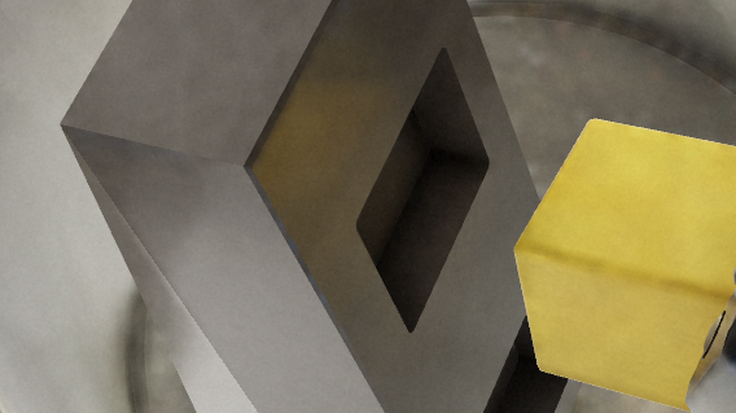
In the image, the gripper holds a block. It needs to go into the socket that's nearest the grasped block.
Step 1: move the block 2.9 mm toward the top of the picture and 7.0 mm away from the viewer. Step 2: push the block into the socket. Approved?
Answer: Not yet. That move goes the wrong way. Twist the block 11° anticlockwise, as seen from its back end. Shift the block 2.9 mm toward the top of the picture and 7.0 mm toward the viewer. Then push it straight in.
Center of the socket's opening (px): (427,192)
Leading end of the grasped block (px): (562,243)
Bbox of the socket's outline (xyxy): [353, 42, 491, 336]
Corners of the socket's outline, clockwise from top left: (443,42), (491,163), (410,336), (353,225)
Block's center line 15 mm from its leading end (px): (659,266)
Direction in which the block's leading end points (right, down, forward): [-0.83, -0.19, 0.52]
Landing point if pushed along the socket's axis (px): (441,215)
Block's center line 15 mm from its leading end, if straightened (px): (660,266)
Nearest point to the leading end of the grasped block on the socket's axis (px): (550,220)
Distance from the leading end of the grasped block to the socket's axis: 7.6 mm
